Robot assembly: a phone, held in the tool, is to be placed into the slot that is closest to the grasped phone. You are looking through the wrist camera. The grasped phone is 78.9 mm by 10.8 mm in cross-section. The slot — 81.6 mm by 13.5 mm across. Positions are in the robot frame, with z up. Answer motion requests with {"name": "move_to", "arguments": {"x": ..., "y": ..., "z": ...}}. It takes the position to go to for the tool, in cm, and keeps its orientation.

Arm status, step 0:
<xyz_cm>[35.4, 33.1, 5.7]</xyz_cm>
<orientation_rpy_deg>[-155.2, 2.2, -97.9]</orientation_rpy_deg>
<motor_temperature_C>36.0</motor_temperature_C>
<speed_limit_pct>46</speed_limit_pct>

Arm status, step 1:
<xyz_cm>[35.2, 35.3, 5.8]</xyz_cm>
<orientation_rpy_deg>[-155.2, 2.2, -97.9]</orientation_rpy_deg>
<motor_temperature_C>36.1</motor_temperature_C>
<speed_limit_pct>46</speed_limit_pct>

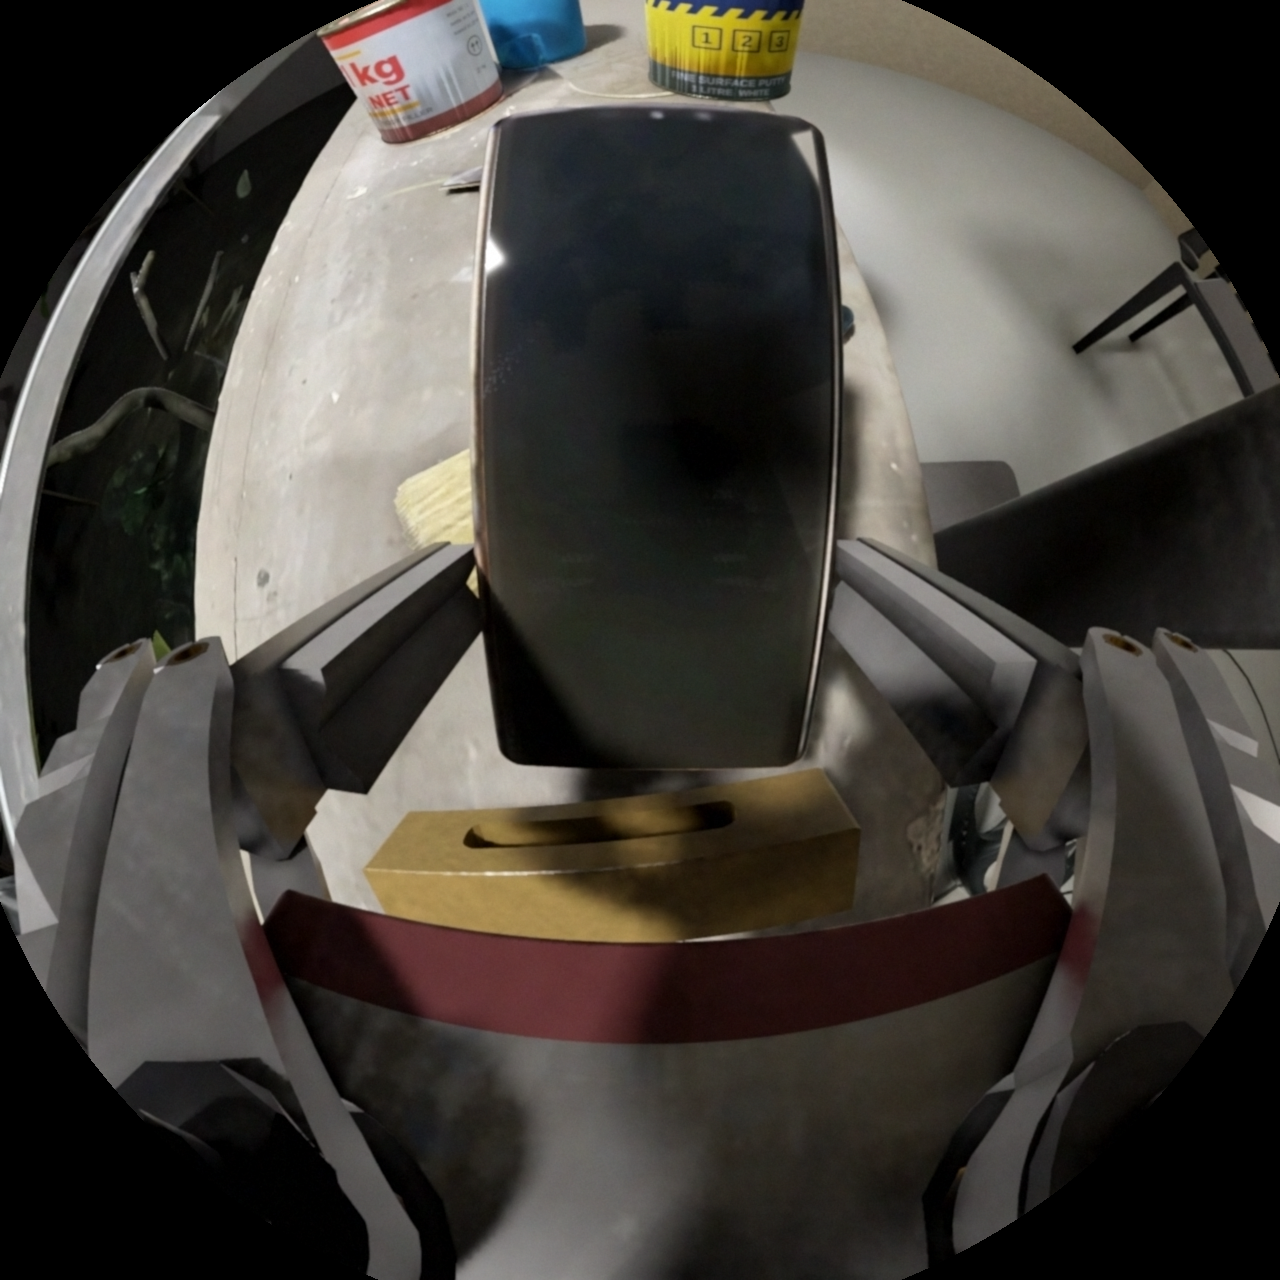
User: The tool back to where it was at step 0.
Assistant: {"name": "move_to", "arguments": {"x": 35.4, "y": 33.1, "z": 5.7}}

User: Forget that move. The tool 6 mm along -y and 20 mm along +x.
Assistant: {"name": "move_to", "arguments": {"x": 37.2, "y": 34.7, "z": 5.8}}
